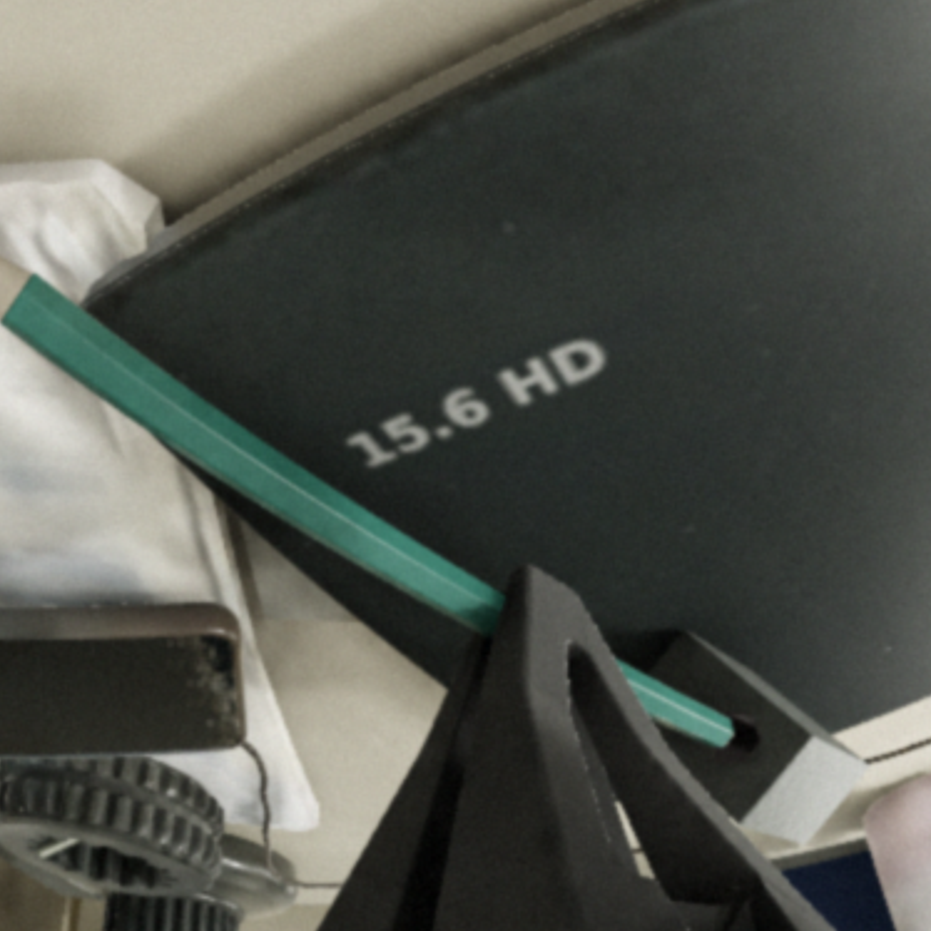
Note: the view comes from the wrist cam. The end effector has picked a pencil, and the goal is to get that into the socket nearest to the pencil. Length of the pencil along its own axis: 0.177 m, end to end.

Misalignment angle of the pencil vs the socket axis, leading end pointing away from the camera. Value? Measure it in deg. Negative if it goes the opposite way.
0
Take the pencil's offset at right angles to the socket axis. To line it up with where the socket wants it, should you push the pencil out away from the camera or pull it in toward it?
Push out
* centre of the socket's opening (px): (734, 737)
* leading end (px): (721, 733)
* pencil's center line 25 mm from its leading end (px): (659, 703)
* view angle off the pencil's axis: 33°
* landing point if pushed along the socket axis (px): (740, 742)
